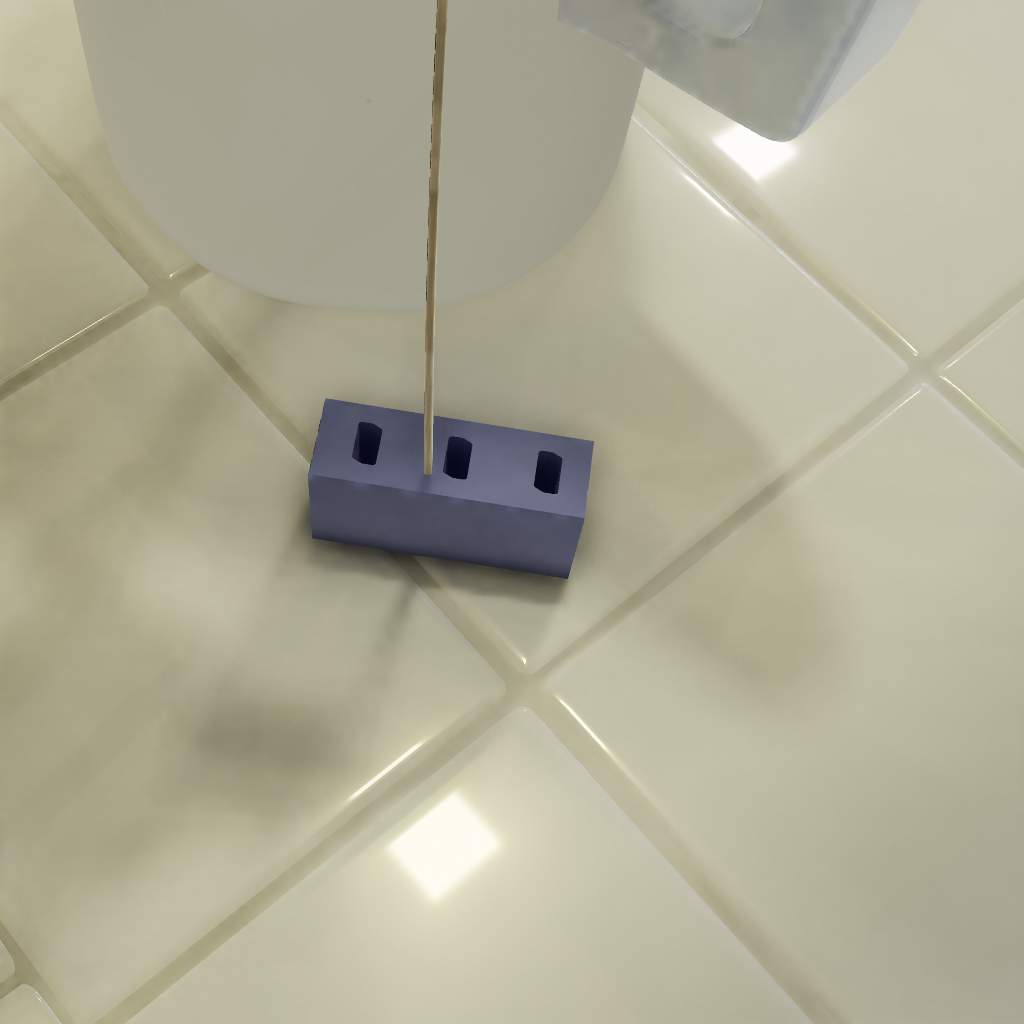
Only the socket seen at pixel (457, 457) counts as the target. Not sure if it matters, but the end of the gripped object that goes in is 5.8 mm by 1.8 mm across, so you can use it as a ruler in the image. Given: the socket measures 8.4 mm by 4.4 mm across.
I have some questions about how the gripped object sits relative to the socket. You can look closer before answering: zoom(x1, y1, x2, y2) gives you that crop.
zoom(330, 380, 520, 570)
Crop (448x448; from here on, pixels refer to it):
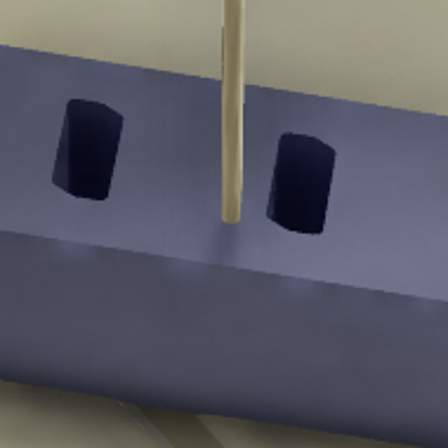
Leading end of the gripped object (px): [232, 195]
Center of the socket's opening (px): [301, 183]
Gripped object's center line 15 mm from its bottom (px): [238, 88]
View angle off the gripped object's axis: 30°
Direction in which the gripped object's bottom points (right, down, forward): [-0.08, 0.47, 0.88]
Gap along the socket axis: 5.8 mm
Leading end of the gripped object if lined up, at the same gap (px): [305, 145]
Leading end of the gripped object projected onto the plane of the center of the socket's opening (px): [229, 232]
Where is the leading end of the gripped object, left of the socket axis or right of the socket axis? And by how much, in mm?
5.1 mm left
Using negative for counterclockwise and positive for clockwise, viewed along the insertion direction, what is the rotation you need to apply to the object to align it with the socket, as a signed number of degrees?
+6°
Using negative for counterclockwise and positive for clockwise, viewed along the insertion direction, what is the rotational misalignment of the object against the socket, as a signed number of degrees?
-6°
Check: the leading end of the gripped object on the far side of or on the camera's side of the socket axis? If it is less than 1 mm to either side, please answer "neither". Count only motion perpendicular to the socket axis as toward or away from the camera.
Camera's side
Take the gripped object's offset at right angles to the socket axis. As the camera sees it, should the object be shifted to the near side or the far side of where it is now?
the far side
